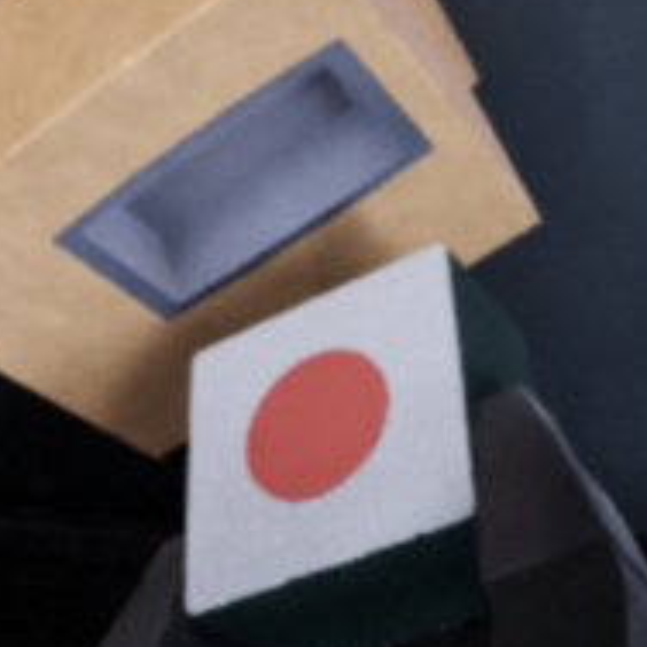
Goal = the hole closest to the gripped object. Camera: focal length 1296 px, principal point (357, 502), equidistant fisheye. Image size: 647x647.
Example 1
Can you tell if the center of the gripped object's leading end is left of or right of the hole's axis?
Right
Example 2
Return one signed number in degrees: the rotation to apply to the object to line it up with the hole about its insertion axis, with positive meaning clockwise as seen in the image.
2
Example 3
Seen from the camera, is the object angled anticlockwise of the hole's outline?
Yes
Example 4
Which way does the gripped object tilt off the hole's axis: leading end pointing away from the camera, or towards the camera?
Away
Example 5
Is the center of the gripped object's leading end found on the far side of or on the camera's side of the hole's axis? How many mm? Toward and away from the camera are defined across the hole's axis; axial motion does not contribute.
Far side, 12 mm
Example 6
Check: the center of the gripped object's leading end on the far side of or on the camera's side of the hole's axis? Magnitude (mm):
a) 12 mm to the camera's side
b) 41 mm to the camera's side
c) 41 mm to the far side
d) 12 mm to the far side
d
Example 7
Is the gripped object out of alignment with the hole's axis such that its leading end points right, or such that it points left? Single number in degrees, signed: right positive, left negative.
14
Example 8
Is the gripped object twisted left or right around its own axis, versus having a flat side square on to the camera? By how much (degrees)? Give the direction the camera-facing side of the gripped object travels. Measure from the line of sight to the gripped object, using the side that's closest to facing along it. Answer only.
Left, 30°
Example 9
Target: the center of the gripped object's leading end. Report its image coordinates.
(358, 342)
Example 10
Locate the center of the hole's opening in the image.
(246, 190)
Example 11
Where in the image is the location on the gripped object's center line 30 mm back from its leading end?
(371, 557)
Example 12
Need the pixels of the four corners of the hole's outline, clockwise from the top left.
(76, 230), (322, 58), (410, 156), (182, 305)
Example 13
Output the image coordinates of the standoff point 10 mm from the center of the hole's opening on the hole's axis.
(266, 248)
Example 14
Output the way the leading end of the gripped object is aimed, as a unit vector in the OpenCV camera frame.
[-0.05, -0.85, 0.52]
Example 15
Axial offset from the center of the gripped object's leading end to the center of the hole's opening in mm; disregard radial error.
19 mm
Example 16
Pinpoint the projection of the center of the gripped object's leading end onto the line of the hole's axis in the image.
(286, 304)
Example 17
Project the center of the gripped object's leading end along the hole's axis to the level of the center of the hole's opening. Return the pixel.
(315, 232)
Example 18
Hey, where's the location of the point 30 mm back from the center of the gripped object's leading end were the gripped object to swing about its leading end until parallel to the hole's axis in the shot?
(437, 549)
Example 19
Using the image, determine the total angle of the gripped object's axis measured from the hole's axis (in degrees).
14°
